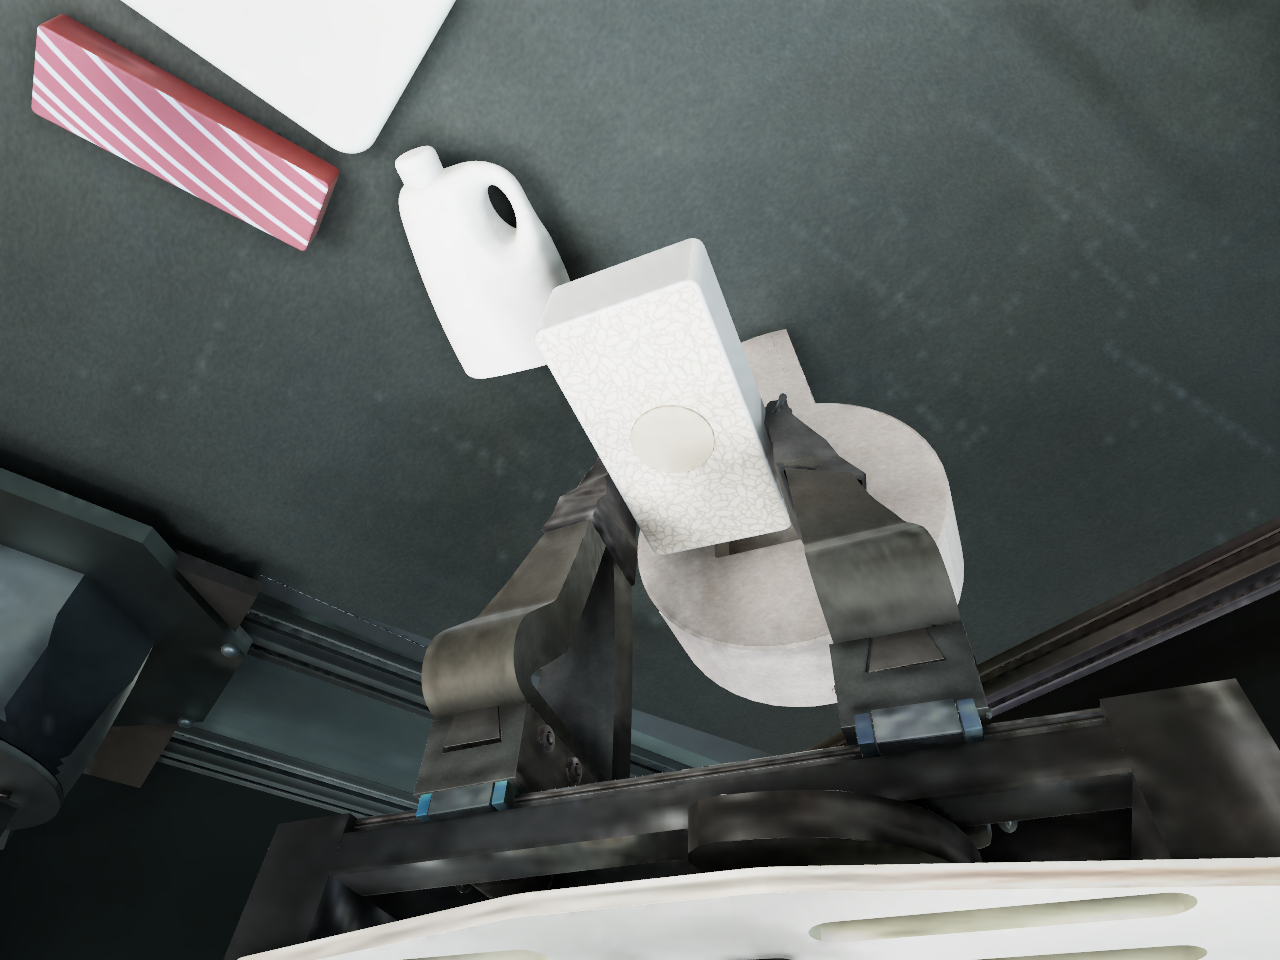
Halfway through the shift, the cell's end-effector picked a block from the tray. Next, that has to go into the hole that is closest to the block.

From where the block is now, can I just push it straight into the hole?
No. Tilt the block's tail end 5 degrees closer to the camera, pivoting on its leading end. Shift the block 14.5 mm right and 4.2 mm farther from the camera. Then push it straight in.

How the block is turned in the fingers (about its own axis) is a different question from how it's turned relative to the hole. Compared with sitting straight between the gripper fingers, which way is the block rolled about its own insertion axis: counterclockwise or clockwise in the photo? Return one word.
clockwise

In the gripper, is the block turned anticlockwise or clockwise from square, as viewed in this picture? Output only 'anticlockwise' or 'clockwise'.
clockwise
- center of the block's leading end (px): (723, 516)
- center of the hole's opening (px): (781, 510)
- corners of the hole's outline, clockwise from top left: (713, 497), (847, 464), (860, 525), (714, 558)
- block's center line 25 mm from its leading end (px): (691, 444)
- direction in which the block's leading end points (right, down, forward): [0.38, 0.72, 0.58]
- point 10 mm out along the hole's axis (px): (771, 486)
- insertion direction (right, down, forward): [0.39, 0.66, 0.64]
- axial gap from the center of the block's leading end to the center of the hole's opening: 11.6 mm
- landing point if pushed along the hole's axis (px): (737, 543)
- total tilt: 5 degrees
